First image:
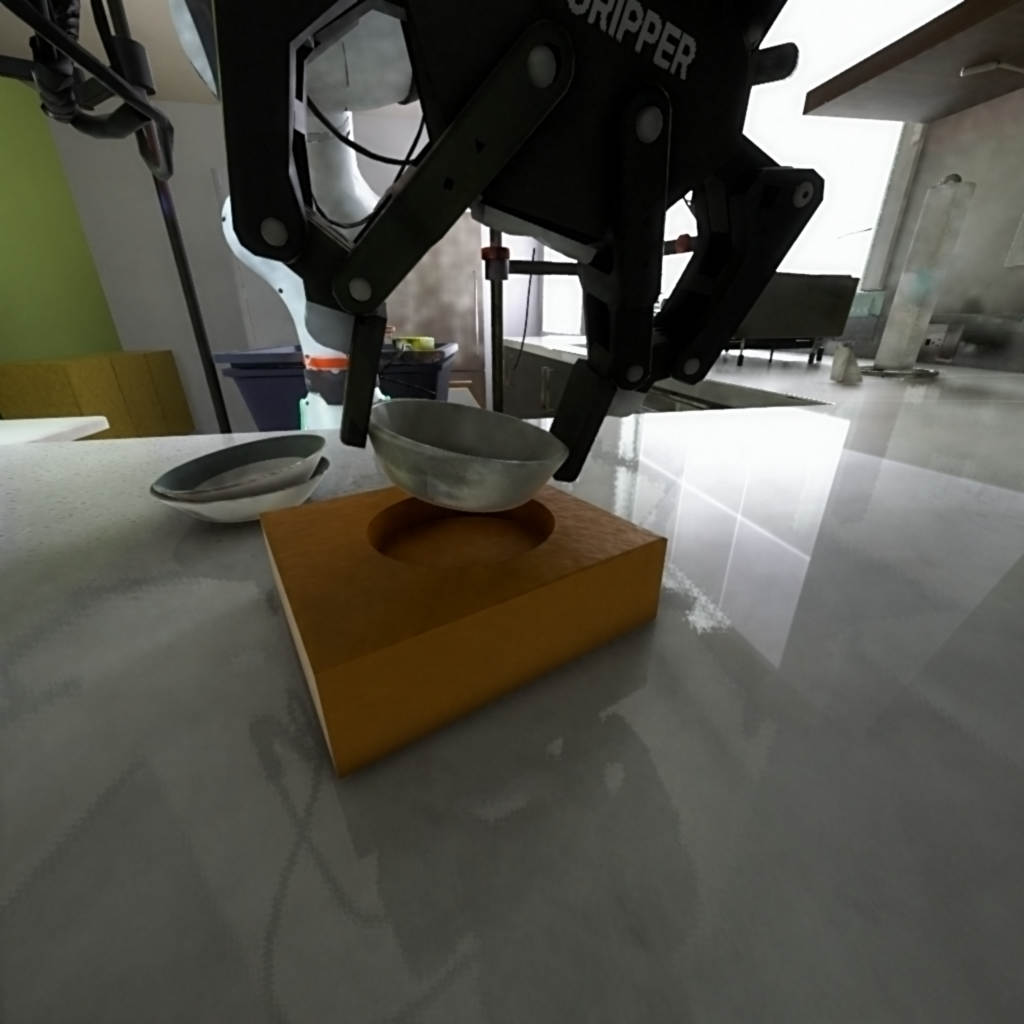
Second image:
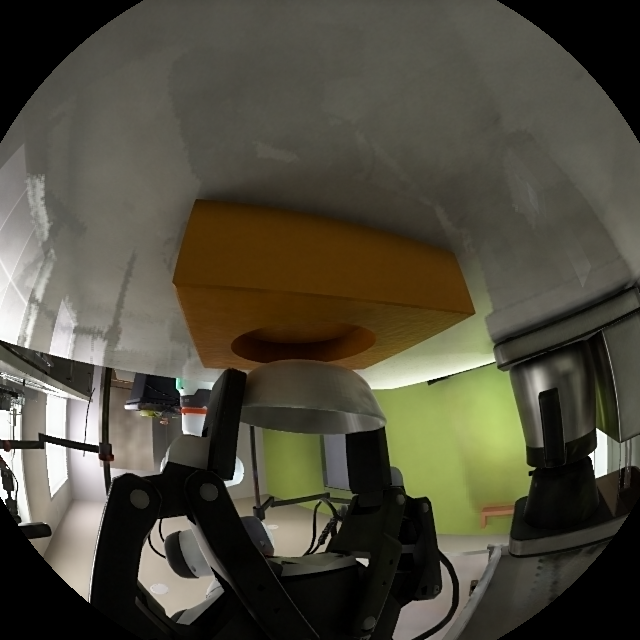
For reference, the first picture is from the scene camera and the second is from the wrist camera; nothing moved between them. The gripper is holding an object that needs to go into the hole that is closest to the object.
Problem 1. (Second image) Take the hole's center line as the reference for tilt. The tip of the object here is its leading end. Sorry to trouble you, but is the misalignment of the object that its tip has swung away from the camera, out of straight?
Yes
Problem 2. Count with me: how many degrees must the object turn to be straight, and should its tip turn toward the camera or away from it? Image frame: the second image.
10 degrees, toward the camera.
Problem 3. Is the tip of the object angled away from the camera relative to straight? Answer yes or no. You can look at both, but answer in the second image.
yes
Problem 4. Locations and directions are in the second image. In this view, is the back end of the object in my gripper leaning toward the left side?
Yes
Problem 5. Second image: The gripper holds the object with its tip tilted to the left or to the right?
The tip is tilted to the right.
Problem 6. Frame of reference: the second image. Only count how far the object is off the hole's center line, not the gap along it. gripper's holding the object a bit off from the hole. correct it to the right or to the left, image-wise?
to the left
